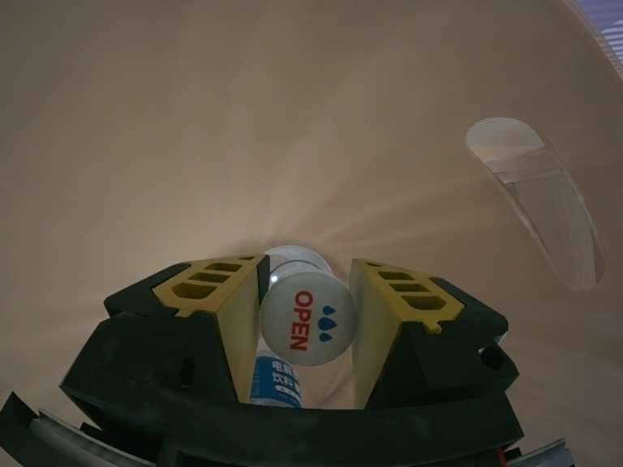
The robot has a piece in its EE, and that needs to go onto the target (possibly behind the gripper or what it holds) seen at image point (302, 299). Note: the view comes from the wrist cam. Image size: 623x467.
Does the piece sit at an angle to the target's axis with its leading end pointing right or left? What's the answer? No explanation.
right
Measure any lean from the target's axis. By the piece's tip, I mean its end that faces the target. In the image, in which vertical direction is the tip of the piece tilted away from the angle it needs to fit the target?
Up
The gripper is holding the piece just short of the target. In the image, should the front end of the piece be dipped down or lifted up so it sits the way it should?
down
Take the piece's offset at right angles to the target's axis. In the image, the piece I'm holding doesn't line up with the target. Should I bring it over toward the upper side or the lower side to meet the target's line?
upper
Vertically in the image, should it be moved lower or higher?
Higher
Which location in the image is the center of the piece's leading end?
(308, 312)
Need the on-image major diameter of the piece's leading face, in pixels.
90 px
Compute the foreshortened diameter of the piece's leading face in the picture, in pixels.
86 px
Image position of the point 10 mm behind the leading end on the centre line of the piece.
(308, 319)
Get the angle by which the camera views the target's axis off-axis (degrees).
13 deg
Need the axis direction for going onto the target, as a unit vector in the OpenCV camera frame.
[-0.21, 0.11, 0.97]
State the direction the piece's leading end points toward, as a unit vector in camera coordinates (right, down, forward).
[-0.03, 0.04, 1.00]
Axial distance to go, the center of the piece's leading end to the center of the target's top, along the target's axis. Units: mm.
Unclear from nearly end-on: roughly 11 to 24 mm. A look from the side would help.
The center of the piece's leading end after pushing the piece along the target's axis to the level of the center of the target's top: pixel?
(301, 307)
